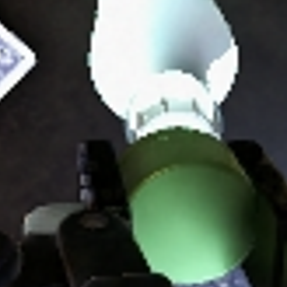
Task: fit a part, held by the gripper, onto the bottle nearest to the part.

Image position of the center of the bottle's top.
[176, 149]
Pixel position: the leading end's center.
[175, 186]
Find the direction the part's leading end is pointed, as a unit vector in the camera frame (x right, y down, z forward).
[0.03, -0.29, 0.96]
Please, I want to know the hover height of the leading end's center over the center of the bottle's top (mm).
31.6 mm
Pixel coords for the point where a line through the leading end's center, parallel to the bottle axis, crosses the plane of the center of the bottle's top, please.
[166, 123]
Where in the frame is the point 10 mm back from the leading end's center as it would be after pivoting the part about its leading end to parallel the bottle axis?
[178, 211]
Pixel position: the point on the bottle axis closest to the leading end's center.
[187, 216]
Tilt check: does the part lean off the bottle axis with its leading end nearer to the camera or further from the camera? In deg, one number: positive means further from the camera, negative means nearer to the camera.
+1
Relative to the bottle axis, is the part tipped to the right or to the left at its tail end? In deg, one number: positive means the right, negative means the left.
+7
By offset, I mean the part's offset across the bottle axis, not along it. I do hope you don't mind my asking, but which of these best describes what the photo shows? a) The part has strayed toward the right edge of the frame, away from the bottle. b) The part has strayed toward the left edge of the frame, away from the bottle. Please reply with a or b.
b
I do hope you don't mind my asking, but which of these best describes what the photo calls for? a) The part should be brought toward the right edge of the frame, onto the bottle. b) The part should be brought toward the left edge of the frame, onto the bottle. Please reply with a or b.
a
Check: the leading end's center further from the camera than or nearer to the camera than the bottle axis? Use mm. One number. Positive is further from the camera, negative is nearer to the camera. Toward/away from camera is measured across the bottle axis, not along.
-7.5
